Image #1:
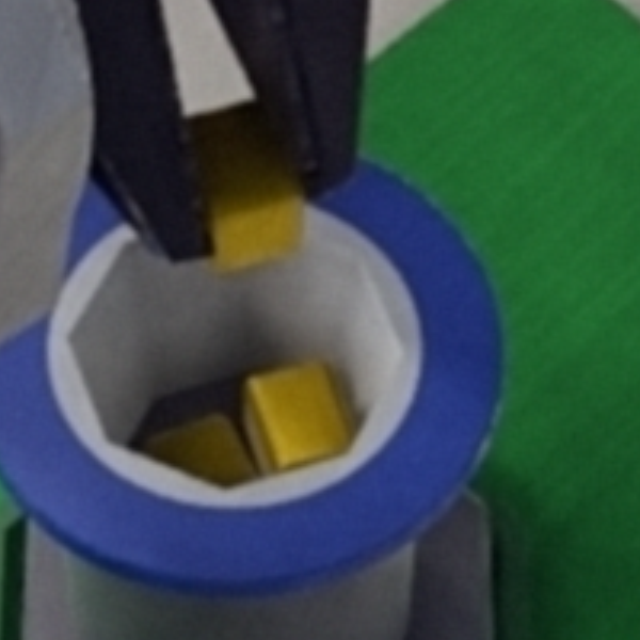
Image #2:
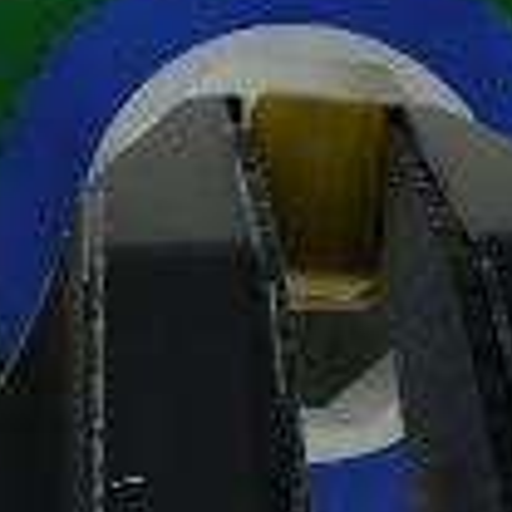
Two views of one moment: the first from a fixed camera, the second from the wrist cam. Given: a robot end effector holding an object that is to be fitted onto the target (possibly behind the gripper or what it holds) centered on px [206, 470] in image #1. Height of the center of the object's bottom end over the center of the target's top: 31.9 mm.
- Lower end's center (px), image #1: (237, 213)
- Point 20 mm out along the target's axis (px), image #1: (202, 346)
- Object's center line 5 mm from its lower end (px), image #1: (236, 177)
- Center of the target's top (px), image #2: (334, 230)
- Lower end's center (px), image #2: (306, 206)
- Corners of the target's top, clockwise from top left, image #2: (281, 160), (383, 160), (388, 301), (284, 301)
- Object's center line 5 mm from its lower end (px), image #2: (313, 191)
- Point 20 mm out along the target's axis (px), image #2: (361, 187)
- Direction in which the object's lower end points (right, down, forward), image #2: [0.01, 0.30, 0.95]
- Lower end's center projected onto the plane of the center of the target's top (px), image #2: (276, 271)
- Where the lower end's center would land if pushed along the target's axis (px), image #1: (240, 422)

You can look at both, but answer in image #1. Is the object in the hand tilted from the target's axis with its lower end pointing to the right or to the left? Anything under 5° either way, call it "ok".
ok

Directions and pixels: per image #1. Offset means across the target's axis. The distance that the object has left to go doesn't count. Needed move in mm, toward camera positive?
4.8 mm

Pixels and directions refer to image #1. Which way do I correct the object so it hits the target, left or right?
left

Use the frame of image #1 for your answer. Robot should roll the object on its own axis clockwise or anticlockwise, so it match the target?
anticlockwise

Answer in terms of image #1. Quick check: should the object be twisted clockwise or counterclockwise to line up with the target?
counterclockwise

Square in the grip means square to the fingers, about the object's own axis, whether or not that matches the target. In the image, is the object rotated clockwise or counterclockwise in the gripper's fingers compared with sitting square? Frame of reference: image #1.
clockwise

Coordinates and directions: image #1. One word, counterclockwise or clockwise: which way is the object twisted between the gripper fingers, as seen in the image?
clockwise

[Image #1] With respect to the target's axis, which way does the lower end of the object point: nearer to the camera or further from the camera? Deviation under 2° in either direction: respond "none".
none

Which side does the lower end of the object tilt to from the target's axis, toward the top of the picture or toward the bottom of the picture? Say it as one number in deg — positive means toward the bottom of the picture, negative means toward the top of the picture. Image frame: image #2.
0
